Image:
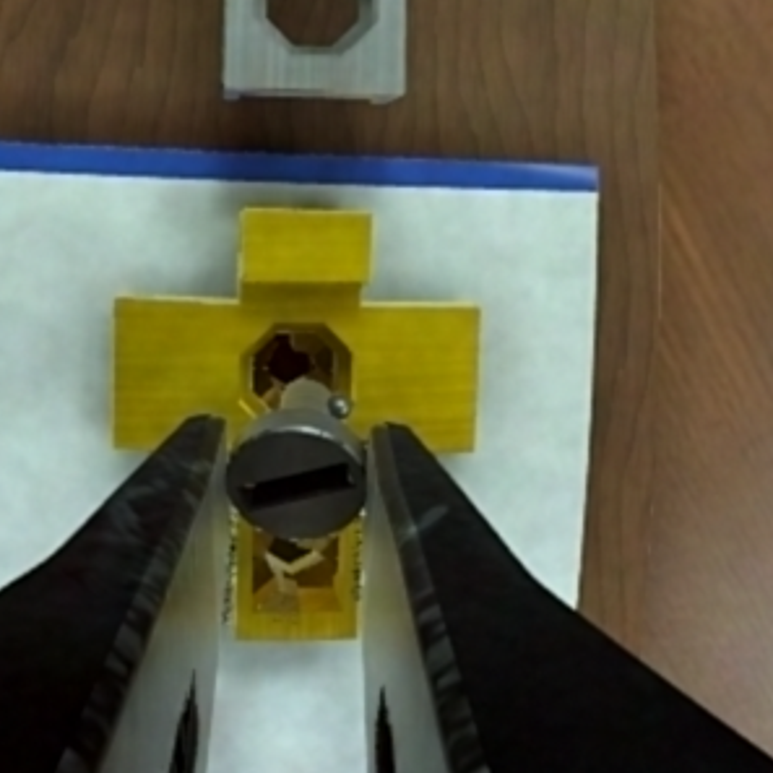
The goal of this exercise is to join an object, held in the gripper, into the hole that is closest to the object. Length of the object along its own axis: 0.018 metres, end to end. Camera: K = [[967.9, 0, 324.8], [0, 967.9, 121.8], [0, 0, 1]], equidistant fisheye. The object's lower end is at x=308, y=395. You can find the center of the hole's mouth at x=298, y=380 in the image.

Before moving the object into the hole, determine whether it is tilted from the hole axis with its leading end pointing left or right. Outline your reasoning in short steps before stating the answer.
Leading end at x=308, y=395
10 mm back along its center line: x=302, y=442
If it were straight, that would be at x=318, y=412
The difference has a component of 15.1 px left
At about 9.32 px/mm, that's 15.1 / 9.32 = 1.6 mm
Its tail end leans asin(1.6 / 10) = 9° that way, so its leading end points right
=> right
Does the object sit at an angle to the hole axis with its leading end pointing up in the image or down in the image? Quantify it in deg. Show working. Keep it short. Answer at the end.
Leading end at x=308, y=395
10 mm back along its center line: x=302, y=442
If it were straight, that would be at x=318, y=412
The difference has a component of 31.7 px down in the image
At about 9.01 px/mm, that's 31.7 / 9.01 = 3.5 mm
Its tail end leans asin(3.5 / 10) = 20° that way, so its leading end points up in the image
=> 20 deg up
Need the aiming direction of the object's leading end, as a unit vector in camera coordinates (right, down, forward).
[0.05, -0.25, 0.97]
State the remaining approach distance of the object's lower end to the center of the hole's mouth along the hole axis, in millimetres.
Can't tell exactly from nearly end-on: probably 5 to 19 mm. A look from the side would settle it.
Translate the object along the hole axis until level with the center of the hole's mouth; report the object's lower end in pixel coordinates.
x=299, y=379
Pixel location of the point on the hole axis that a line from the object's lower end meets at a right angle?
x=307, y=396
